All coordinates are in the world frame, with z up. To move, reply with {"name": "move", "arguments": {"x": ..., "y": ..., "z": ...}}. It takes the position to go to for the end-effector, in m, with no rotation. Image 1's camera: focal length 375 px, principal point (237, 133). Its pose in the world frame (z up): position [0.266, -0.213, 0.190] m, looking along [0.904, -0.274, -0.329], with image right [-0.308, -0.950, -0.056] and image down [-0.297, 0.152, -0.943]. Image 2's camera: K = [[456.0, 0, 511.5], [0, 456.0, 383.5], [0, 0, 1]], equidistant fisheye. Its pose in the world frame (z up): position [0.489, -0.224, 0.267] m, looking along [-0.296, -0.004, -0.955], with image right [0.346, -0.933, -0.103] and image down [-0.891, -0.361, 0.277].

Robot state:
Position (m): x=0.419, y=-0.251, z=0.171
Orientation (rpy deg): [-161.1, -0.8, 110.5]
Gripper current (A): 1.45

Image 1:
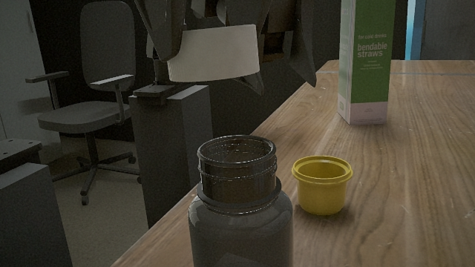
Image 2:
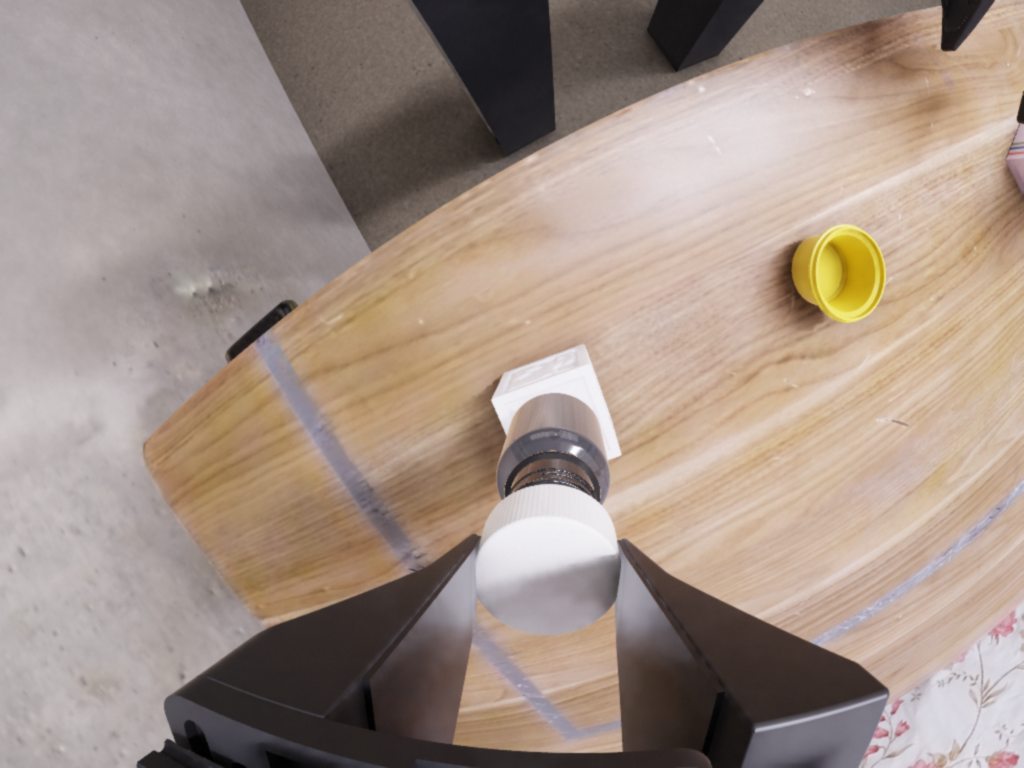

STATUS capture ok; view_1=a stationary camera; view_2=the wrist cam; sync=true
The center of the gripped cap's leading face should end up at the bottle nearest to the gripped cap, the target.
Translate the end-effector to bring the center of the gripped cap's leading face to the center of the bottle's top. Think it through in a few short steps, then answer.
Now at x=0.419, y=-0.251, z=0.171
Move by x=-0.011, y=-0.004, z=-0.029
x: 0.419 - 0.011 = 0.408
y: -0.251 - 0.004 = -0.255
z: 0.171 - 0.029 = 0.142
So: {"name": "move", "arguments": {"x": 0.408, "y": -0.255, "z": 0.142}}

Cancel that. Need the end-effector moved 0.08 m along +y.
{"name": "move", "arguments": {"x": 0.419, "y": -0.171, "z": 0.171}}
